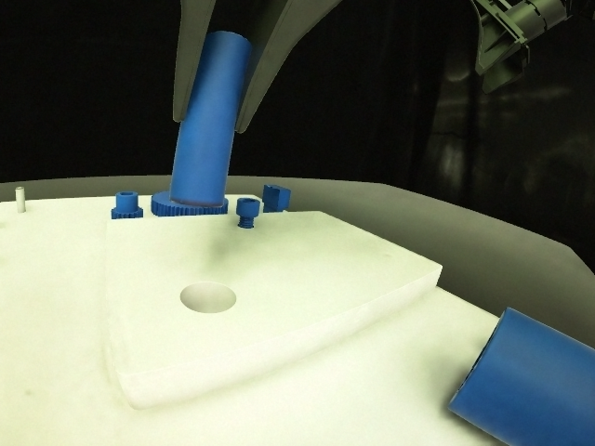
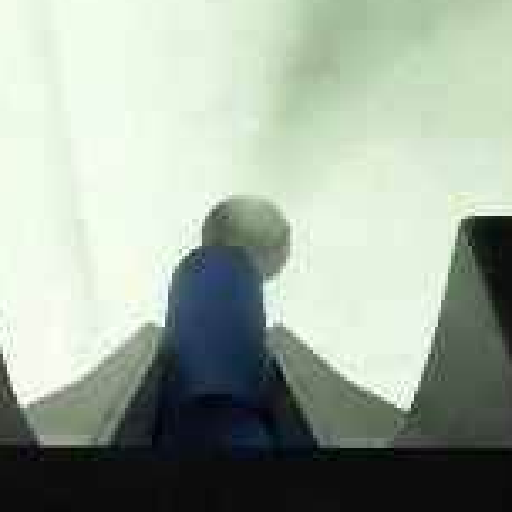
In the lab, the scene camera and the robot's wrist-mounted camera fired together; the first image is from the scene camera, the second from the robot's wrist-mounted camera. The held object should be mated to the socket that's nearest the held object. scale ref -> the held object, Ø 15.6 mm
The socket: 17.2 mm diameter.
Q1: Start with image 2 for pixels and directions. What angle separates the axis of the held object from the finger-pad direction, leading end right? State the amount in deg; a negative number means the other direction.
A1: 0

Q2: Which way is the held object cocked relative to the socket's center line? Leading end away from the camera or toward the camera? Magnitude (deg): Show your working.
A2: If it were straight, the held object would be seen about 30° from end-on
It's seen about 21° from end-on
Its tail end leans 30 - 21 = 9° toward the camera, so its leading end points away from the camera
So: 9° away

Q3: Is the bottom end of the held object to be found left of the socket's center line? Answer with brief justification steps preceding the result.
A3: Leading end at (216, 293), socket at (246, 240)
Gap along the axis ≈ 27.2 mm
Pushed straight in, it lands at (227, 211)
Its miss has a component of 22.0 px left
Scale that way ≈ 5.2 px/mm
Offset = 22.0 / 5.2 = 4.2 mm
So: Yes

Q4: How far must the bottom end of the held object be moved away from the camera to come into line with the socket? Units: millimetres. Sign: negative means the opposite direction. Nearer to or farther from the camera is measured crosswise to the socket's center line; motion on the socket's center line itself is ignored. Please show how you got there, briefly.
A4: Image 2: leading end at (216, 293), socket at (246, 240)
Image 1: leading end at (196, 203), socket at (208, 295)
Let g be the gap along the axis, d the offset away from image 2's camera, and s the offset to the right in image 2
s ≈ -4.2 mm
In image 2 it looks 8.2 mm out along the axis: 0.46 g + 0.89 d + 0.02 s = 8.2
In image 1 it looks 25.2 mm out along the axis: 0.83 g - 0.55 d + 0.04 s = 25.2
Solving: g = 27.4 mm, d = -4.8 mm
So: 4.8

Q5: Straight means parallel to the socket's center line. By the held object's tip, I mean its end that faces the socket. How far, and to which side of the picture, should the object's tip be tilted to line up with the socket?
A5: 3° to the right

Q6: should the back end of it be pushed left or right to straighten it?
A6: left
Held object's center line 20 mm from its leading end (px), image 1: (206, 133)
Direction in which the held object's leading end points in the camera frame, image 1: [-0.15, 0.98, 0.11]
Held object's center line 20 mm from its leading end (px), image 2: (215, 350)
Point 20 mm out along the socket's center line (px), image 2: (240, 301)
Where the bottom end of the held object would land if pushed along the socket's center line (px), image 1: (194, 287)
